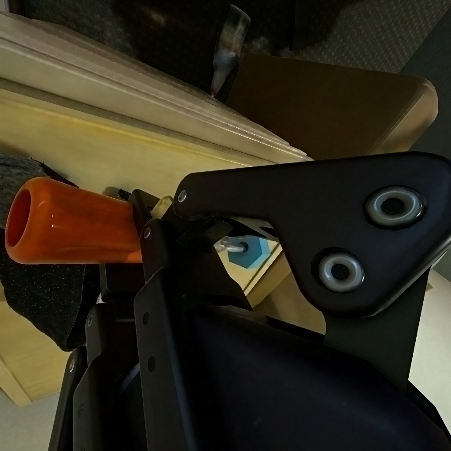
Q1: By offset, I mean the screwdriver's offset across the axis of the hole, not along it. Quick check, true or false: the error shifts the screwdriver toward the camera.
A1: True
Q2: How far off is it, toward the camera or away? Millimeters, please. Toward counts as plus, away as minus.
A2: +4 mm
